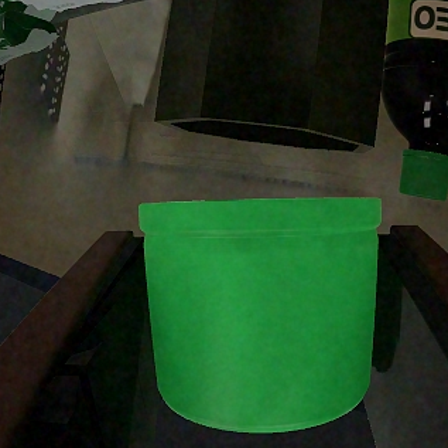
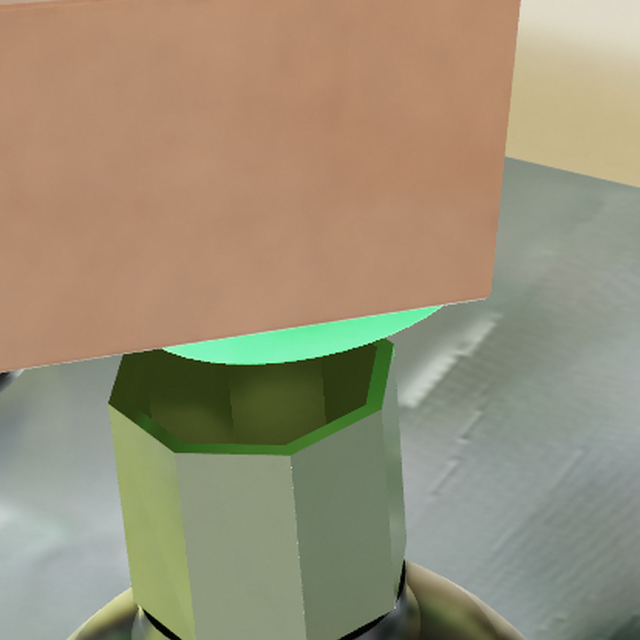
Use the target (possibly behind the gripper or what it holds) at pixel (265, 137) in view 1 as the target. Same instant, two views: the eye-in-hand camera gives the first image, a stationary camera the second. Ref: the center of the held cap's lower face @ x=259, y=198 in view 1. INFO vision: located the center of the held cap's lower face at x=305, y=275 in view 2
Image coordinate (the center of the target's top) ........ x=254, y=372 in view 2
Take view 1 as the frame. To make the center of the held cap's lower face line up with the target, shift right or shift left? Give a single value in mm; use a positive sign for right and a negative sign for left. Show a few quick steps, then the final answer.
Leading end at x=259, y=198, target at x=265, y=137
Gap along the axis ≈ 7.3 mm
Pushed straight on, it lands at x=267, y=141
Its miss has a component of 1.8 px right
Scale that way ≈ 8.43 px/mm
Offset = 1.8 / 8.43 = 0.2 mm
Final answer: -0.2

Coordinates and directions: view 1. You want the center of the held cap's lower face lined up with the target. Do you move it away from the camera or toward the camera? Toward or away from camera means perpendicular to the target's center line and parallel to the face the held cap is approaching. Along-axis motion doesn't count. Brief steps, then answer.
View 1: leading end at x=259, y=198, target at x=265, y=137
View 2: leading end at x=305, y=275, target at x=254, y=372
Let g be the gap along the axis, d the offset away from view 1's camera, and s the offset to the right in view 1
s ≈ 0.2 mm
In view 1 it looks 7.8 mm out along the axis: 1.0 g + 0.08 d = 7.8
In view 2 it looks 5.0 mm across the axis (right is positive): 0.89 d - 0.46 s = 5.0
Solving: g = 7.3 mm, d = 5.7 mm
Final answer: toward

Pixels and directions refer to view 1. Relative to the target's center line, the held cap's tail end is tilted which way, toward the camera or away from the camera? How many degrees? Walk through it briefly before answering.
If it were straight, the held cap would be seen about 93° from end-on
It's seen about 90° from end-on
Its tail end leans 93 - 90 = 3° toward the camera, so its leading end points away from the camera
Final answer: 3° toward

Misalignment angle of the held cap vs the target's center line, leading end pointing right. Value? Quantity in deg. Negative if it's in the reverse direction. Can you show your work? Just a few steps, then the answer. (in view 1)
Leading end at x=259, y=198
20 mm back along its center line: x=263, y=351
If it were straight, that would be at x=241, y=347
The difference has a component of 22.1 px right
At about 7.45 px/mm, that's 22.1 / 7.45 = 3.0 mm
Its tail end leans asin(3.0 / 20) = 9° that way, so its leading end points left
Final answer: -9
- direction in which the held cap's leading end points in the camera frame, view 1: [-0.03, -0.99, -0.16]
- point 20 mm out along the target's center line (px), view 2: x=235, y=168
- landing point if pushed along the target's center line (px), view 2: x=311, y=348

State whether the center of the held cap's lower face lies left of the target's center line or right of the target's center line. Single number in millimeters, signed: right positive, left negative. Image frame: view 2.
5.0

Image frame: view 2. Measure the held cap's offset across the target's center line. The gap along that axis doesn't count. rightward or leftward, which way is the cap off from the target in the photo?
rightward
